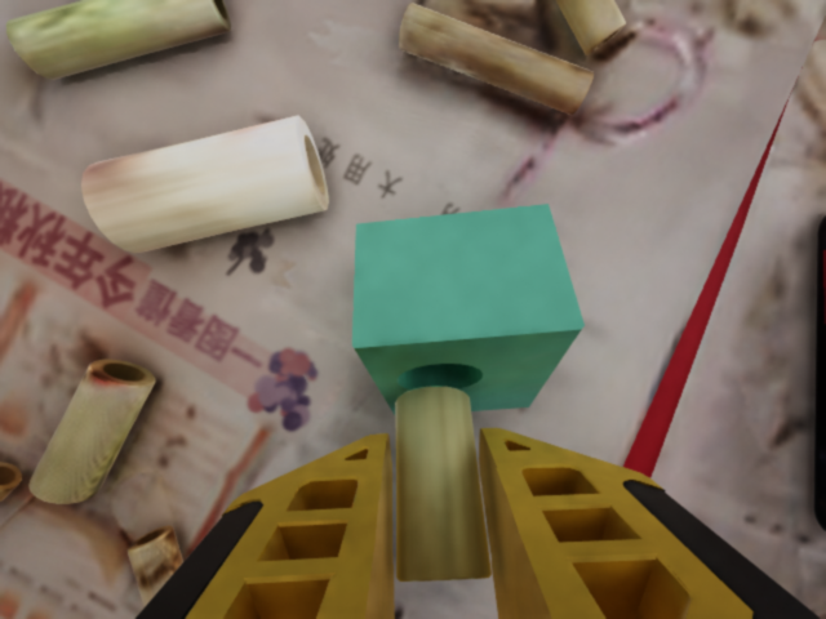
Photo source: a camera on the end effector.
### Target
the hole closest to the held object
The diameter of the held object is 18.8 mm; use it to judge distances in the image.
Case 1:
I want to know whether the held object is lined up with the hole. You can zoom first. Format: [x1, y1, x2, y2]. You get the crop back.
[290, 239, 670, 619]
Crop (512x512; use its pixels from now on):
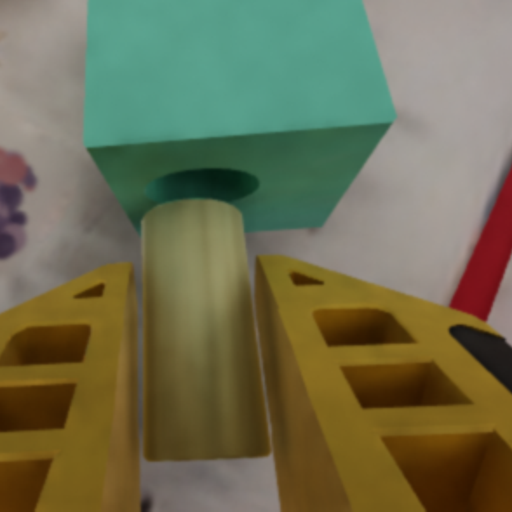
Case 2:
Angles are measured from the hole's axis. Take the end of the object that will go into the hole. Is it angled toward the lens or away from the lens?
Away from the lens
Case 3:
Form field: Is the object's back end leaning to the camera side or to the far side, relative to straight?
The back end leans 6° to the camera side.
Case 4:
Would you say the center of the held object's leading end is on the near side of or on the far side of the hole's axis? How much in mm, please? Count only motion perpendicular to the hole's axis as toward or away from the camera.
far side, 11 mm
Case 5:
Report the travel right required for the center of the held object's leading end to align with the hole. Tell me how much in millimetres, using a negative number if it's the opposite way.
+2
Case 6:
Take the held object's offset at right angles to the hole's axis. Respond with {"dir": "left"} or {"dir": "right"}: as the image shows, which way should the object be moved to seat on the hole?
{"dir": "right"}
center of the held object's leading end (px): (191, 217)
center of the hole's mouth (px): (201, 189)
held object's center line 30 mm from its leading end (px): (203, 400)
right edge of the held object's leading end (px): (241, 214)
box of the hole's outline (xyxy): [143, 168, 259, 206]
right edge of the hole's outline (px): (260, 184)
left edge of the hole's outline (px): (143, 193)
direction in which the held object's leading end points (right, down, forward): [-0.03, -0.82, 0.57]
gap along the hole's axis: 2 mm
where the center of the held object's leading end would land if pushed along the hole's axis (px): (191, 208)
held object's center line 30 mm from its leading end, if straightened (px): (205, 400)
